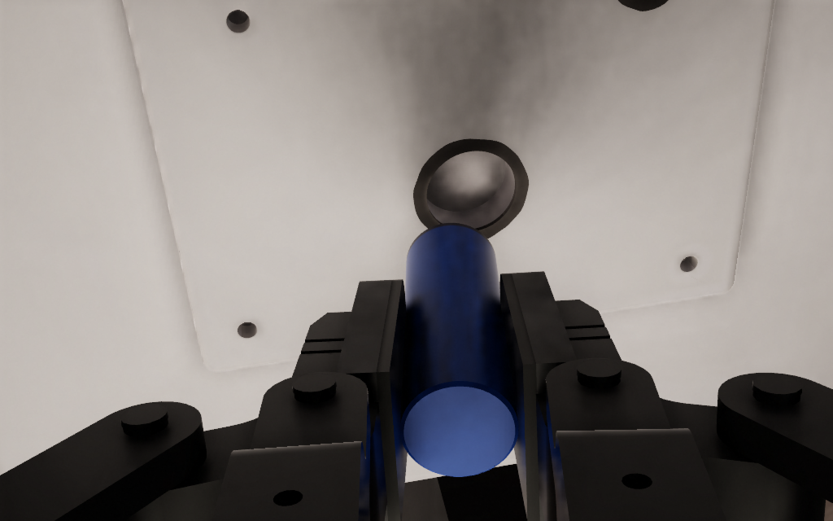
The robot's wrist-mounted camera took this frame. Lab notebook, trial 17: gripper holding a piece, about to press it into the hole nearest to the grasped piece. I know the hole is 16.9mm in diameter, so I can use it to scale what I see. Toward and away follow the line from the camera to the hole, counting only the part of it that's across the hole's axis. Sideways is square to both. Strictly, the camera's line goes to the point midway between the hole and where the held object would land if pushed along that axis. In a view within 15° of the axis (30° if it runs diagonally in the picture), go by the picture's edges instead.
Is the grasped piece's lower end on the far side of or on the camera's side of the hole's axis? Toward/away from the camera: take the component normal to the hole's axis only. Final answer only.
Far side
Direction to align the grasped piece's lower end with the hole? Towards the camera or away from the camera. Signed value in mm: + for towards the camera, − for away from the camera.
3.4
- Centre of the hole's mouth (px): (471, 192)
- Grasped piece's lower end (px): (451, 262)
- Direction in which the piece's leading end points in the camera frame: [0.01, -0.46, 0.89]
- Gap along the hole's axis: 13.5 mm
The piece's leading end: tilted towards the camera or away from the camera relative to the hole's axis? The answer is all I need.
Away
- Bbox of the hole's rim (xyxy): [426, 151, 516, 231]
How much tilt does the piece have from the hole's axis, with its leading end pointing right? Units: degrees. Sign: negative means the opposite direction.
8
